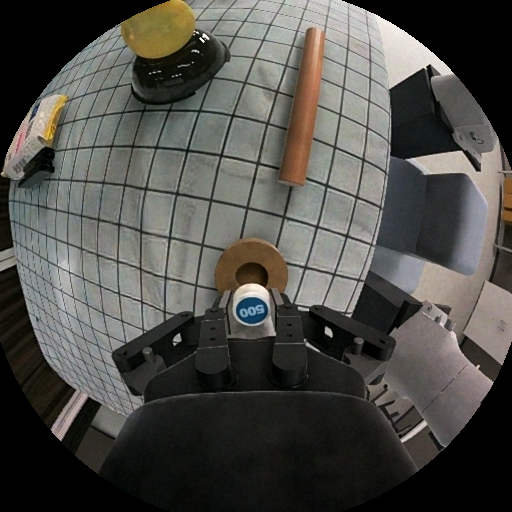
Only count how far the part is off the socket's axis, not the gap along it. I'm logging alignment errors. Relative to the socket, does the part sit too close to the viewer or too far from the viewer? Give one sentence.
It sits too far from the viewer.
